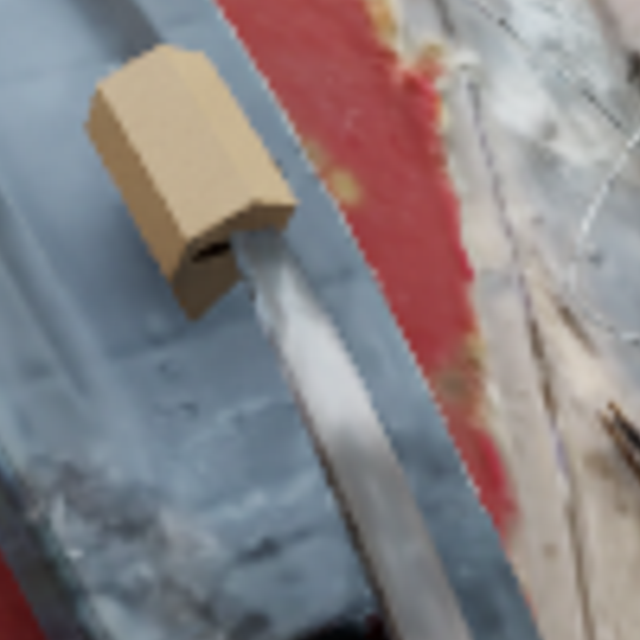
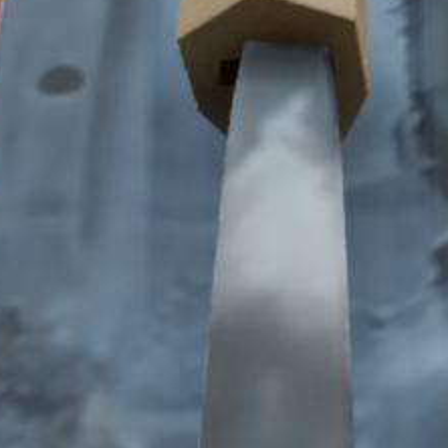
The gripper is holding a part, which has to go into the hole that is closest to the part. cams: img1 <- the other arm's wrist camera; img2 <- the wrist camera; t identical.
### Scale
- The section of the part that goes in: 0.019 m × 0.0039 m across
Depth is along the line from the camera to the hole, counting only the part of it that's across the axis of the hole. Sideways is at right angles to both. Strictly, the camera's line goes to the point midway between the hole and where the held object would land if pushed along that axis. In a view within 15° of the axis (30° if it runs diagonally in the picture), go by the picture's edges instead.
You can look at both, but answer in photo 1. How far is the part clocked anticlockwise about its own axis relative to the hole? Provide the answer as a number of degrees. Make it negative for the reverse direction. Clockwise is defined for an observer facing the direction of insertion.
-15.7
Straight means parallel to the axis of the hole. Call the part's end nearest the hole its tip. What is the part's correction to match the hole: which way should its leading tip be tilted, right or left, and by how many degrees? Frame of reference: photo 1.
Left, 3.4 degrees
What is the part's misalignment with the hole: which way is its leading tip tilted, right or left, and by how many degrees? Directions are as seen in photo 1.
Right, 3.4 degrees
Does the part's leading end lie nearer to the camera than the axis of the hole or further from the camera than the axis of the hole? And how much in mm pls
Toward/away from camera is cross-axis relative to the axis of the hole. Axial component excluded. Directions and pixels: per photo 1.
2.7 mm nearer
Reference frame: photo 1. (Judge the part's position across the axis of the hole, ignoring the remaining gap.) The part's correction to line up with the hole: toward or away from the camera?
Away
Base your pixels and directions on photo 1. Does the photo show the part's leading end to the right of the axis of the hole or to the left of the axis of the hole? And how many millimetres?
5.3 mm right
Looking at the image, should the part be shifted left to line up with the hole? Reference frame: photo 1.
Yes
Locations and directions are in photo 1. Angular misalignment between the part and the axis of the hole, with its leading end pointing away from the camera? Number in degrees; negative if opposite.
-4.1
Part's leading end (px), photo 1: (251, 231)
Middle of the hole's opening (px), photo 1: (233, 244)
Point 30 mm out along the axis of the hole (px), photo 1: (292, 350)
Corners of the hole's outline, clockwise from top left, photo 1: (199, 248), (274, 224), (266, 239), (192, 263)
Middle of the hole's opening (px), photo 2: (273, 68)
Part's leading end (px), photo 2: (286, 47)
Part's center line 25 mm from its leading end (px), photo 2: (283, 162)
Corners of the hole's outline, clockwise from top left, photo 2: (210, 61), (331, 48), (336, 74), (218, 87)
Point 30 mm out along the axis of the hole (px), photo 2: (268, 195)
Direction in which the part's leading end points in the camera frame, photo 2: [0.02, -0.78, 0.62]
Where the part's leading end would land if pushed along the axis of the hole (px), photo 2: (286, 45)
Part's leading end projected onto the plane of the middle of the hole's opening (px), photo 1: (250, 228)
